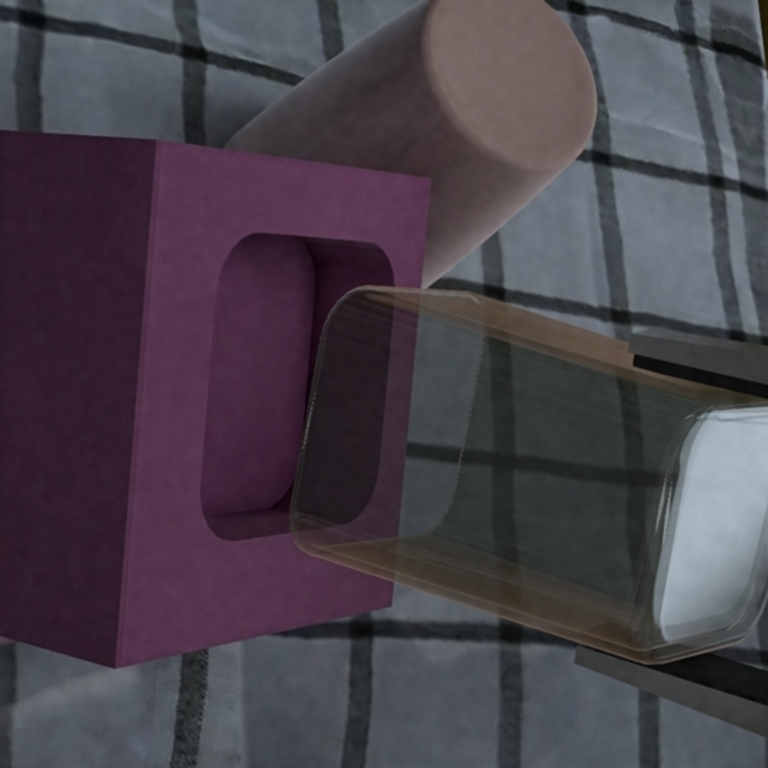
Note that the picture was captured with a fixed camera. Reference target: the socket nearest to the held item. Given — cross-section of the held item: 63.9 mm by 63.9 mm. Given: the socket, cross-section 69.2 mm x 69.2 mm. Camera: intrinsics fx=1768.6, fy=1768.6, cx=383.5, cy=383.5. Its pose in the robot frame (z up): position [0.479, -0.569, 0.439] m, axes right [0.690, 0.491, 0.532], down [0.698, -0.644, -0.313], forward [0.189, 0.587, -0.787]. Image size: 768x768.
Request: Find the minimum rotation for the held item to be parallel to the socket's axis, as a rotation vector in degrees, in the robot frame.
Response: [-6, -2, 4]

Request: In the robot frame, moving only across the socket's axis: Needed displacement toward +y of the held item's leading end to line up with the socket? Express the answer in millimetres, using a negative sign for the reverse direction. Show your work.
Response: Move toward the bottom of the picture ≈ -4.5 mm, along [0.58, -0.72, -0.38]
Move further from the camera ≈ -20.4 mm, along [0.60, 0.69, -0.40]
y: -4.5 × -0.72 + -20.4 × 0.69 = -10.8 mm
So: -10.8

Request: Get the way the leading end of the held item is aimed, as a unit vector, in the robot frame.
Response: [-0.57, 0.13, -0.81]

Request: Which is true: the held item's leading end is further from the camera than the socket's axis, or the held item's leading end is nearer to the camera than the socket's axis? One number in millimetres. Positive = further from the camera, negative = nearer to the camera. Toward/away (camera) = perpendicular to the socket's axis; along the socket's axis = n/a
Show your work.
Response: Leading end at (391, 419), socket at (303, 386)
Gap along the axis ≈ 12.3 mm
Pushed straight in, it lands at (350, 412)
Its miss has a component of 49.9 px further from the camera
Scale that way ≈ 2.44 px/mm
Offset = 49.9 / 2.44 = 20.5 mm
So: +20.5

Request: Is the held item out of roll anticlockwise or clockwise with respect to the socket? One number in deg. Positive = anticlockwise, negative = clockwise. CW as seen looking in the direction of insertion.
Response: 0

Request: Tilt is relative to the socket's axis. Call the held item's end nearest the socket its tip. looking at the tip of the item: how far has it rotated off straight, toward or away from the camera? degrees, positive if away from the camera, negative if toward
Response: +4°

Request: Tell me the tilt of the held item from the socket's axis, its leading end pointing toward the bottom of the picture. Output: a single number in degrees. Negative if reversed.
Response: -7

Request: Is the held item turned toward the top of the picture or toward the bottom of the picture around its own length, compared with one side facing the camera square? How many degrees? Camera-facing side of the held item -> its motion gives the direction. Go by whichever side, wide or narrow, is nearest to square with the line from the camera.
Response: Down, 12°

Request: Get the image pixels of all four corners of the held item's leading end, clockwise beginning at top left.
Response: (328, 282), (494, 292), (447, 537), (279, 558)

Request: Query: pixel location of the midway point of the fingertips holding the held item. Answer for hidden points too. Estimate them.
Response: (617, 497)

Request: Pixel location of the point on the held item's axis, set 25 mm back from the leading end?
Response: (475, 446)

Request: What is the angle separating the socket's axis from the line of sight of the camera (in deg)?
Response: 54°

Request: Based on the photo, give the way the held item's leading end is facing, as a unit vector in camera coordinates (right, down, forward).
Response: [-0.76, -0.23, 0.61]

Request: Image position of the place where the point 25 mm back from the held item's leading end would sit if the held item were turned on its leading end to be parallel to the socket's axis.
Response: (481, 433)
